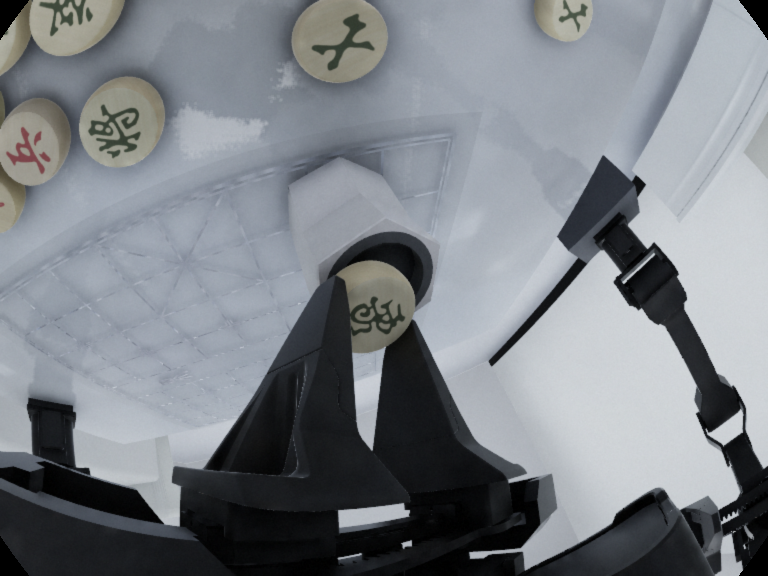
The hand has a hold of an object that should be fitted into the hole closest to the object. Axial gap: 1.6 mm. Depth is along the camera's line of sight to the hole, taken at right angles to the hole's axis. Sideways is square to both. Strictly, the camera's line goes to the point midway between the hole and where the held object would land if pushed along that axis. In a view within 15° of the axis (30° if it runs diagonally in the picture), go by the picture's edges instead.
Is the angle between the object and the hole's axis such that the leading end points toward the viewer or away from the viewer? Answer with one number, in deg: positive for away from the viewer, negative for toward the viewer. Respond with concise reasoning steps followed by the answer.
If it were straight, the object would be seen about 42° from end-on
It's seen about 40° from end-on
Its rear end leans 42 - 40 = 2° toward the viewer, so its leading end points away from the viewer
Answer: 2
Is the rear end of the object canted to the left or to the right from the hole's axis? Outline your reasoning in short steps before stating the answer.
Leading end at [361, 299]
10 mm back along its center line: [371, 313]
If it were straight, that would be at [370, 314]
The difference has a component of 1.8 px to the right
At about 2.68 px/mm, that's 1.8 / 2.68 = 0.7 mm
Its rear end leans asin(0.7 / 10) = 4° that way, so its leading end points to the left
Answer: Right
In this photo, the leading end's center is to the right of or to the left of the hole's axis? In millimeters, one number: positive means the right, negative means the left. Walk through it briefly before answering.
Leading end at [361, 299], hole at [381, 285]
Gap along the axis ≈ 1.6 mm
Pushed straight in, it lands at [360, 297]
Its miss has a component of 24.4 px to the left
Scale that way ≈ 2.5 px/mm
Offset = 24.4 / 2.5 = 9.8 mm
Answer: -9.8
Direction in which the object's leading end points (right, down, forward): [-0.43, -0.49, 0.76]
